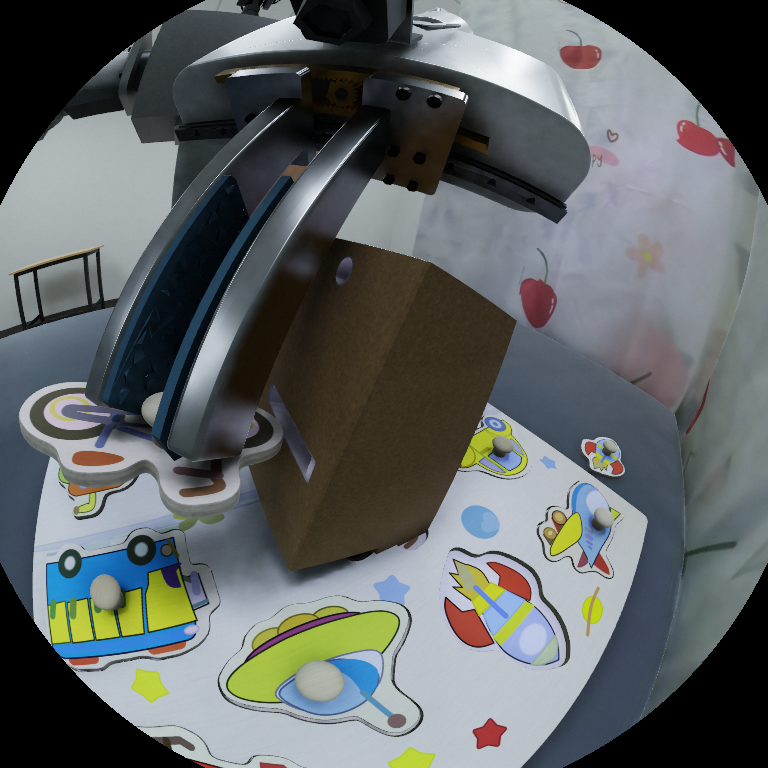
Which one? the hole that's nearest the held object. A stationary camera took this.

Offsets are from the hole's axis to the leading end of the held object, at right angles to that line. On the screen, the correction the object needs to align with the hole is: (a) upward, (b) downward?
(a) upward

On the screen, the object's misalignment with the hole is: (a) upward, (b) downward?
(b) downward

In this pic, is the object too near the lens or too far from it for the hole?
Too far

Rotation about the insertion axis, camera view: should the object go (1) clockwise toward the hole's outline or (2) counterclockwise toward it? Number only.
1

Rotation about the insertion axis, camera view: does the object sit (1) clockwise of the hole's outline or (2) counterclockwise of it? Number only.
2
